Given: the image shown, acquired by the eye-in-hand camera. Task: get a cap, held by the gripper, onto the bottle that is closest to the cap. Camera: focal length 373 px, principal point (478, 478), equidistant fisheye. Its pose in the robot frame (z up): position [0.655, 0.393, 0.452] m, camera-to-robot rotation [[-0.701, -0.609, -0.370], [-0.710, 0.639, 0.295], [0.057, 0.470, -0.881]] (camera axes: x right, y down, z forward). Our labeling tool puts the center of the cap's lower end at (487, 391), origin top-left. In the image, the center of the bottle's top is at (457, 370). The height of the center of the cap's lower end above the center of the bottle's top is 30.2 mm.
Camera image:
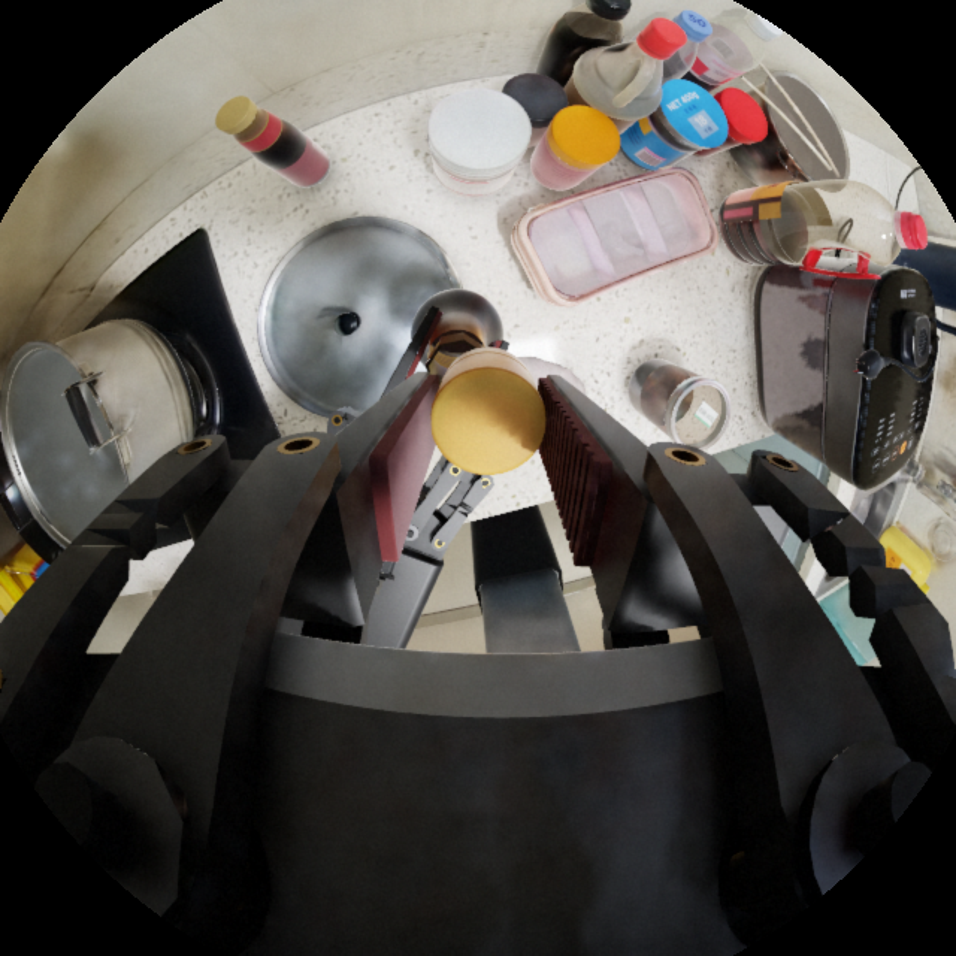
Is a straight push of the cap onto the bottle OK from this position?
Not yet. Tilt the cap's back end 5 deg to the right and 3 deg toward the top of the picture, pivoting on its leading end. Move the cap 10.7 mm to the left and 1.5 mm toward the top of the picture. Then push it straight on.
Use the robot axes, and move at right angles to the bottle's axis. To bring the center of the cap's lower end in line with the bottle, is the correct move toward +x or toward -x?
+x
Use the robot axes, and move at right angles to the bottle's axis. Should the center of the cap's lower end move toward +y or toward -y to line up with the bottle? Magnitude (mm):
6.5 mm +y
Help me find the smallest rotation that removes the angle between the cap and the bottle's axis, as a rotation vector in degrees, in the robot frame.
[5, -1, 0]
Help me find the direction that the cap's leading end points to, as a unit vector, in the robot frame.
[-0.02, -0.09, -1.00]
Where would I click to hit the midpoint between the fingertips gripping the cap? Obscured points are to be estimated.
(487, 407)
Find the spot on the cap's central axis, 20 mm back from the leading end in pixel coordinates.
(487, 410)
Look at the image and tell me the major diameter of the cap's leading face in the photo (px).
91
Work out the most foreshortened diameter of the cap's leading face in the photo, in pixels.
85
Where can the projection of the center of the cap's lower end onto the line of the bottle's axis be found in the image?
(458, 387)
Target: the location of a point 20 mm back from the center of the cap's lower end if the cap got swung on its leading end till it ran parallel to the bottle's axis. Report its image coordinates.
(493, 407)
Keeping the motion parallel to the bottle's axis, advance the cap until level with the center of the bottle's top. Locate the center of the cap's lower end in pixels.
(482, 373)
